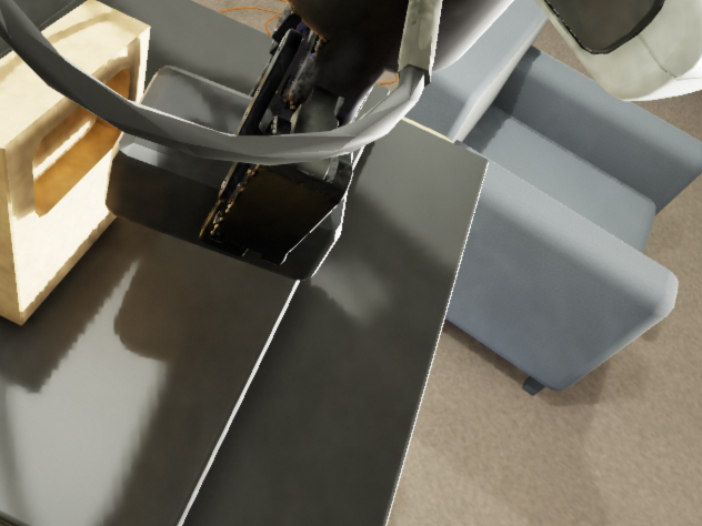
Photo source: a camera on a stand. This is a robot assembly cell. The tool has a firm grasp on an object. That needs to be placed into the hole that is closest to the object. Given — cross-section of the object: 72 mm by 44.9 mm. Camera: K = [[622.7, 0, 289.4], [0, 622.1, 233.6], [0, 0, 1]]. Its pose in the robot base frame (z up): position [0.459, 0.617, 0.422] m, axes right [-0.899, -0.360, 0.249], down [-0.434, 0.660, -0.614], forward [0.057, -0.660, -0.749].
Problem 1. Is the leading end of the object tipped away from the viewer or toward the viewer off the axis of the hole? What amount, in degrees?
11 degrees toward

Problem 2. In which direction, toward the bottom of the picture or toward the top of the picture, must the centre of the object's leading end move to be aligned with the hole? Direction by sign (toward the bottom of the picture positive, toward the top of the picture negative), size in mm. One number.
12.1

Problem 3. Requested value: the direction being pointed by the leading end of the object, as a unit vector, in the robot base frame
[0.98, 0.20, 0.08]

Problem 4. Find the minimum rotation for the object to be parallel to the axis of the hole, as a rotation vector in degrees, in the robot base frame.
[0, 5, -12]

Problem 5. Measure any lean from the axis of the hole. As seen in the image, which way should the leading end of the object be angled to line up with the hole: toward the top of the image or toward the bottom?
top

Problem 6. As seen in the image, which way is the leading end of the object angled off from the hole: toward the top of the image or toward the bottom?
bottom

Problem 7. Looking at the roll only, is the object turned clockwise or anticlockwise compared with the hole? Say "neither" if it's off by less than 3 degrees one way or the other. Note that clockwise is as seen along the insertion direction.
neither

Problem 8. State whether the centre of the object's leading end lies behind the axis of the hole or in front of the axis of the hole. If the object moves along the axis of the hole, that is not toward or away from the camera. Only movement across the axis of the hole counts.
behind

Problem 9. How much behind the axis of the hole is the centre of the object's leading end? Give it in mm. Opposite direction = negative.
8.3

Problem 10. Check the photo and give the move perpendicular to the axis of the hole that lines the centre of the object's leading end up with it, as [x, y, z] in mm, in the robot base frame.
[0.0, 14.5, -2.0]

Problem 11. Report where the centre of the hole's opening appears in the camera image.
(85, 140)

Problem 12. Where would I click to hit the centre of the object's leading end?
(129, 133)

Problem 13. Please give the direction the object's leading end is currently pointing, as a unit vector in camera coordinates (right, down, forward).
[-0.93, -0.34, -0.14]

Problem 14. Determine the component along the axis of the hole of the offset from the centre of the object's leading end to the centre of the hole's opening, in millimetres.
14.2

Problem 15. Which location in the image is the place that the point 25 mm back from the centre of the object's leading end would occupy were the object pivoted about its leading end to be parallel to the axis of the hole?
(177, 155)

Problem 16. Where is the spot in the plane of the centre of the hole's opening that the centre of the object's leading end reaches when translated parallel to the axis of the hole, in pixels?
(102, 120)

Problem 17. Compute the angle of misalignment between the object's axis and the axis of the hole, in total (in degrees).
12
